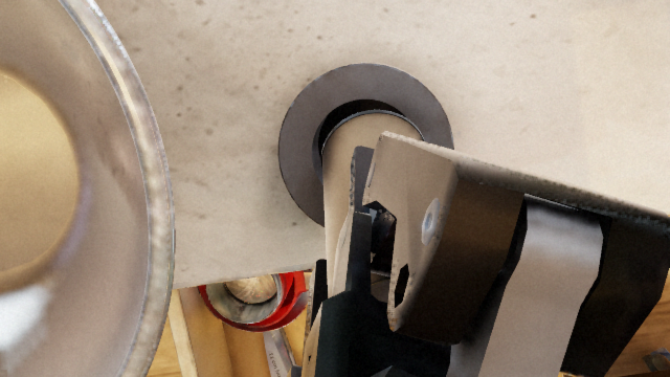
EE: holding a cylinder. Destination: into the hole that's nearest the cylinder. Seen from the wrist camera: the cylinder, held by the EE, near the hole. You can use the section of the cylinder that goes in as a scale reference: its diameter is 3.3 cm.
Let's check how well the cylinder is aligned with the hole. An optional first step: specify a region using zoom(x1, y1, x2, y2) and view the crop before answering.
zoom(280, 90, 480, 290)
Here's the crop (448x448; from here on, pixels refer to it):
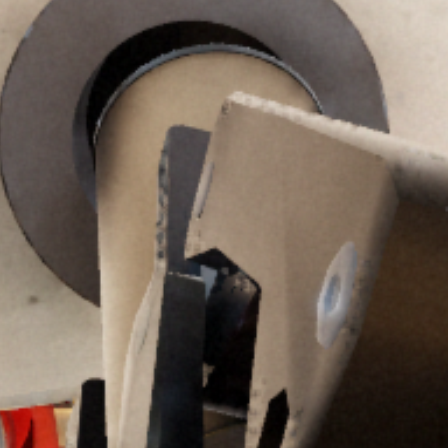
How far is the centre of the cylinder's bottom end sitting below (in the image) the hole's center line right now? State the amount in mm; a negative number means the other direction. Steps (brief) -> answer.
Leading end at [210, 150], hole at [190, 140]
Gap along the axis ≈ 7.1 mm
Pushed straight in, it lands at [211, 143]
Its miss has a component of 2.4 px down in the image
Scale that way ≈ 6.9 px/mm
Offset = 2.4 / 6.9 = 0.3 mm
Final answer: 0.3
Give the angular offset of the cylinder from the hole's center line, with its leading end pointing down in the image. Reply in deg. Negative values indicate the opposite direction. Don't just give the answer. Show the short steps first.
Leading end at [210, 150]
10 mm back along its center line: [216, 186]
If it were straight, that would be at [208, 160]
The difference has a component of 26.1 px down in the image
At about 7.38 px/mm, that's 26.1 / 7.38 = 3.5 mm
Its tail end leans asin(3.5 / 10) = 20° that way, so its leading end points up in the image
Final answer: -20
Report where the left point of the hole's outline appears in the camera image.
[71, 139]
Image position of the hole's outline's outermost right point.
[311, 141]
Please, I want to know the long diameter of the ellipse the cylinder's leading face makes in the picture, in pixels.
236 px
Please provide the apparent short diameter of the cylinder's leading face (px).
203 px
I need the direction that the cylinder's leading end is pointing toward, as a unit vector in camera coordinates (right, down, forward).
[-0.04, -0.52, 0.85]
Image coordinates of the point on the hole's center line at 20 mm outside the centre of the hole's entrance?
[185, 160]
